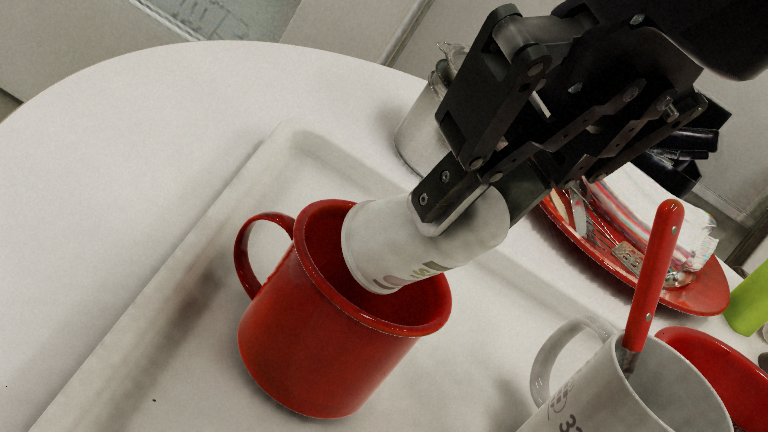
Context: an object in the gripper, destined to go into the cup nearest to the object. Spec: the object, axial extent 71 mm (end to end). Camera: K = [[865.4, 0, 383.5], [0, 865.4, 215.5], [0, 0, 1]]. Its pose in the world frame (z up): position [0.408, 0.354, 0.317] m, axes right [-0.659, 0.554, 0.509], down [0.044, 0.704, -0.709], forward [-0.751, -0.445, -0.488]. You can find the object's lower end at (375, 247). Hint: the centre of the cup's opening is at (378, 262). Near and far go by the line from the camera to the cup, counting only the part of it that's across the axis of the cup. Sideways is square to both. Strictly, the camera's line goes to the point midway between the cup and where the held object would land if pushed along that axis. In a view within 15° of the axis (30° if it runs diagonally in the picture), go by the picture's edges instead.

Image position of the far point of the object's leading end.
(400, 224)
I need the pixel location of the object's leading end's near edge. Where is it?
(349, 272)
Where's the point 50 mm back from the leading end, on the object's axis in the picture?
(456, 223)
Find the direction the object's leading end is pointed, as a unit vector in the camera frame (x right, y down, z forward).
[-0.71, 0.23, 0.67]
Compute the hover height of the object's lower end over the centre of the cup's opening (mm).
15.3 mm
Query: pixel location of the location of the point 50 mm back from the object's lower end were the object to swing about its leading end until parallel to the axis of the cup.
(432, 170)
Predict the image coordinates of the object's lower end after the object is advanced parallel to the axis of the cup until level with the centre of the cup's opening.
(359, 269)
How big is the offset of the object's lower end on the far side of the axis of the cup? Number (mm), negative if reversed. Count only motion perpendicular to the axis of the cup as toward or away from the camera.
-15.1
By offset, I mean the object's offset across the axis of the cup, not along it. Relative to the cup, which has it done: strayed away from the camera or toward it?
toward
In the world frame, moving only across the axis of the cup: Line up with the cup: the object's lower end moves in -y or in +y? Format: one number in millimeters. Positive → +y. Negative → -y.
-2.8
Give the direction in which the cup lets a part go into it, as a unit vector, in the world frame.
[0.00, 0.00, -1.00]
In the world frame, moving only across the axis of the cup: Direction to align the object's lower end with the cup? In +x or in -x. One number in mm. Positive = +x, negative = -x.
-15.7
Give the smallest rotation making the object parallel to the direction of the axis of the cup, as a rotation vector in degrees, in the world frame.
[32, -2, 0]
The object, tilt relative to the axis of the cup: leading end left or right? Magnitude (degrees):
left, 26.4 deg
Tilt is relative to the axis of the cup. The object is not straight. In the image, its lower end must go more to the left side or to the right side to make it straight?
right
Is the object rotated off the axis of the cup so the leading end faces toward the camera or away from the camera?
away
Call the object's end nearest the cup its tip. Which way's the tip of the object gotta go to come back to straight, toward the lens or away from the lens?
Toward
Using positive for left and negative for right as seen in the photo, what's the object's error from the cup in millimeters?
+5.2 mm
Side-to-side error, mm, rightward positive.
-5.2 mm
